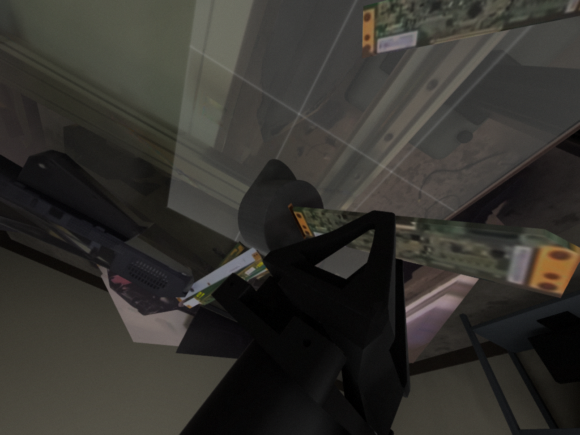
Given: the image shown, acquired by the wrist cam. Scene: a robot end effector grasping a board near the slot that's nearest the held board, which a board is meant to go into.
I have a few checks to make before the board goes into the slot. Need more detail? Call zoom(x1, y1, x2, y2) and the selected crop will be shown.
zoom(220, 140, 440, 360)
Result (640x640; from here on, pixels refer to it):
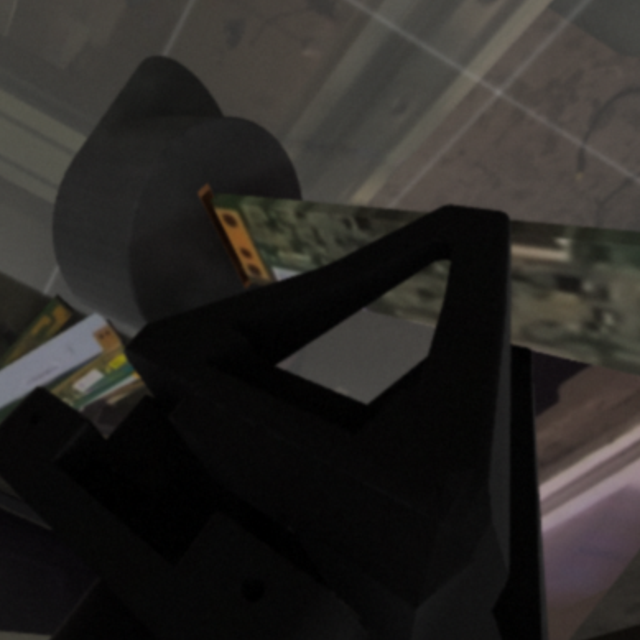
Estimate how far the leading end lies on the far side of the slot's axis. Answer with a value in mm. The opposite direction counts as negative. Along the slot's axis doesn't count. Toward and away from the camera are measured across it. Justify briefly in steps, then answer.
Leading end at (234, 239), slot at (227, 238)
Gap along the axis ≈ 1.3 mm
Pushed straight in, it lands at (231, 239)
Its miss has a component of 4.0 px further from the camera
Scale that way ≈ 2.14 px/mm
Offset = 4.0 / 2.14 = 1.9 mm
=> 1.9
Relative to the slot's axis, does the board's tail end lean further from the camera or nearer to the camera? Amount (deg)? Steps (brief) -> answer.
If it were straight, the board would be seen about 46° from end-on
It's seen about 48° from end-on
Its tail end leans 48 - 46 = 2° further from the camera, so its leading end points nearer to the camera
=> Further, 2 degrees
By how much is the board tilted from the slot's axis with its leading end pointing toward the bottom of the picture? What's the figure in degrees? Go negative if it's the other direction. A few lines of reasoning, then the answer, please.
Leading end at (234, 239)
50 mm back along its center line: (369, 263)
If it were straight, that would be at (364, 268)
The difference has a component of 5.7 px toward the top of the picture
At about 3.7 px/mm, that's 5.7 / 3.7 = 1.5 mm
Its tail end leans asin(1.5 / 50) = 2° that way, so its leading end points toward the bottom of the picture
=> 2
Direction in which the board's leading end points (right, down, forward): [-0.70, -0.11, 0.71]
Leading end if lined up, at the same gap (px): (230, 239)
